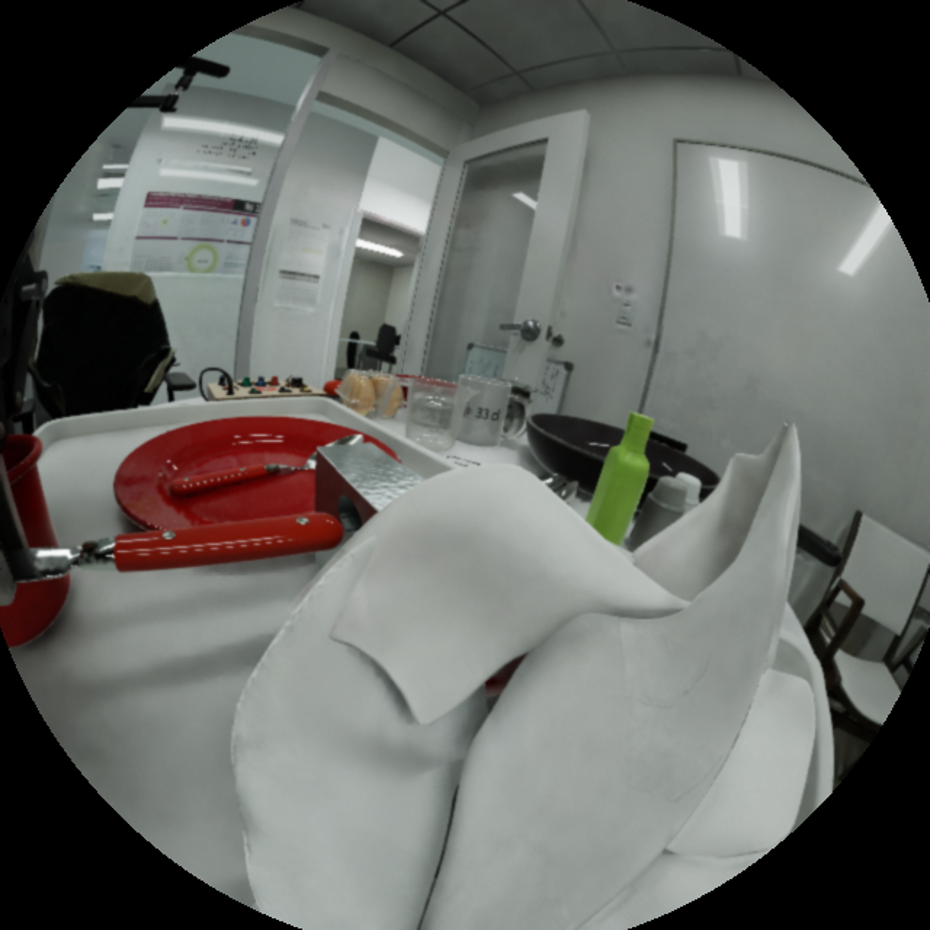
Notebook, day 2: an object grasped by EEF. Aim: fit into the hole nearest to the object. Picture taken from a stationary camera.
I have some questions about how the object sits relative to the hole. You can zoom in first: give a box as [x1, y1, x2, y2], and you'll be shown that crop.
[160, 380, 430, 650]
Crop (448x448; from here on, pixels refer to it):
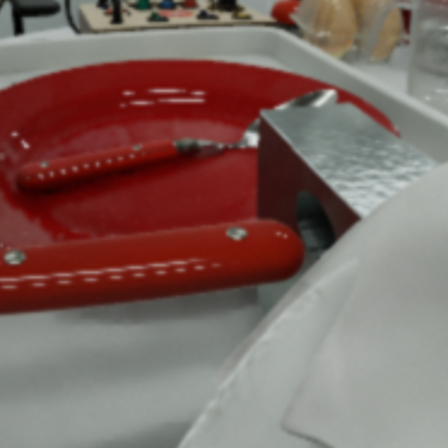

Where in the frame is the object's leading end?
[301, 245]

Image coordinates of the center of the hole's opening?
[315, 227]

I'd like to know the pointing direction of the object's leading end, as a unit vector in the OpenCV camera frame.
[0.70, -0.03, 0.71]

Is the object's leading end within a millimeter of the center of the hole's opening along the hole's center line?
No

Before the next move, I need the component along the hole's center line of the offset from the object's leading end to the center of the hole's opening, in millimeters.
5.3 mm

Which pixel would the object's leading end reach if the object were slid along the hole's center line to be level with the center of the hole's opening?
[320, 241]

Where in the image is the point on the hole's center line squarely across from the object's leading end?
[295, 231]

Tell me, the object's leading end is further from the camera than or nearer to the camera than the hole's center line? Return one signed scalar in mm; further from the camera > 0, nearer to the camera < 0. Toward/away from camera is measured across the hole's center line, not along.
-1.5

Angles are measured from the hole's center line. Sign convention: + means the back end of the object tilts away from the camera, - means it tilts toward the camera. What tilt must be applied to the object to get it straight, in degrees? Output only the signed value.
+2

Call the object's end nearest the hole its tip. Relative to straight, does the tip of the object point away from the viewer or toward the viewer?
away

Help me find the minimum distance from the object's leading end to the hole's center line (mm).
3.8 mm
